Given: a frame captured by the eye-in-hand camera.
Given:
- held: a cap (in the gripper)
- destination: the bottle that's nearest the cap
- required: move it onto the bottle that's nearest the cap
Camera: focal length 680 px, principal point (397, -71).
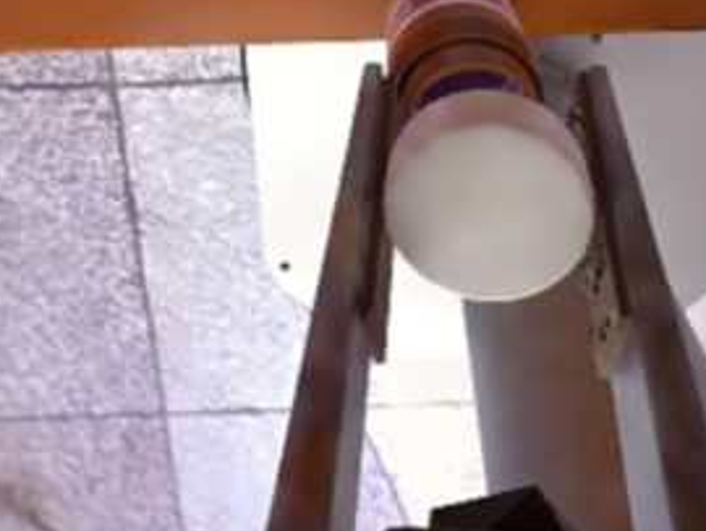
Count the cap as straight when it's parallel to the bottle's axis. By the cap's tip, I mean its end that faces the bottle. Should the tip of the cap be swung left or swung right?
It should be swung left.

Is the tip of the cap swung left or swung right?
It's swung right.
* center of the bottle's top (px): (473, 129)
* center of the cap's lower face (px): (486, 178)
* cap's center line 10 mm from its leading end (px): (488, 213)
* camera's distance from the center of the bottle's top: 15.2 cm
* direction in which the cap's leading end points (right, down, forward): [0.09, -0.25, 0.96]
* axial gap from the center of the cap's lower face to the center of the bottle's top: 1.75 cm
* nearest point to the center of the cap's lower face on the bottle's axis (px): (484, 179)
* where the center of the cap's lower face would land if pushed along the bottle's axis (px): (474, 128)
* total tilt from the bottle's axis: 6.1°
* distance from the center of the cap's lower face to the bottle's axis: 0.03 cm
